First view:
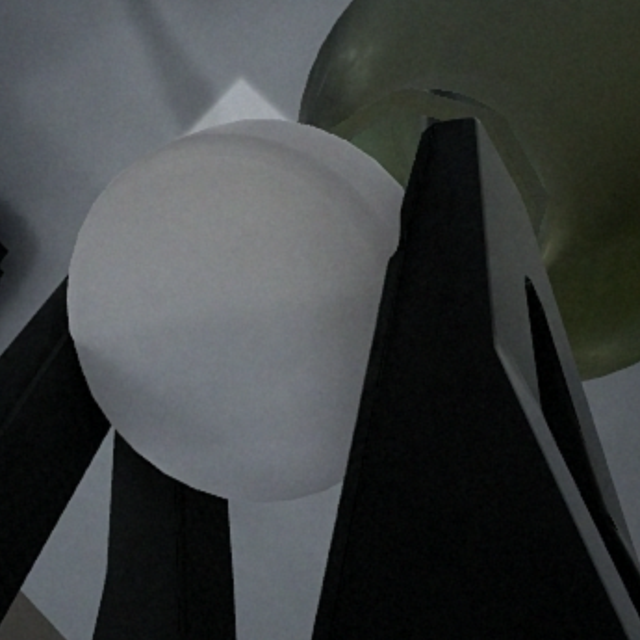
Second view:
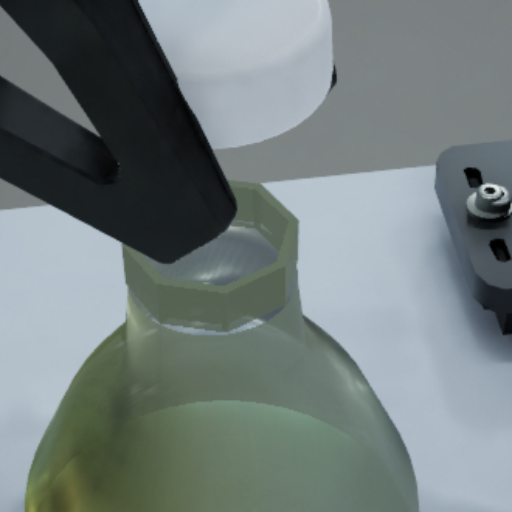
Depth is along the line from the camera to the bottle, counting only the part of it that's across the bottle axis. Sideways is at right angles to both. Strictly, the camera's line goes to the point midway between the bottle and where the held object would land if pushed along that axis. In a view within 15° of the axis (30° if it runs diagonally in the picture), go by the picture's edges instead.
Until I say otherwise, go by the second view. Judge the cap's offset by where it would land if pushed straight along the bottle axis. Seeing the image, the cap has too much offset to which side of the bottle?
The right
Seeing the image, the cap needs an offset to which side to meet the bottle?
The left
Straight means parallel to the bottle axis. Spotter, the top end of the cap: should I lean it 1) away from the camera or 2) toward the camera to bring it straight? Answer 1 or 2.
2
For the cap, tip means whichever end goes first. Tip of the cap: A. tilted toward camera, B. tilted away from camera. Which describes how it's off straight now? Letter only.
A
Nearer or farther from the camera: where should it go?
nearer
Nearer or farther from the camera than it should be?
farther
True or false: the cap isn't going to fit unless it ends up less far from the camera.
True
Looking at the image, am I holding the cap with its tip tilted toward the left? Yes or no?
No
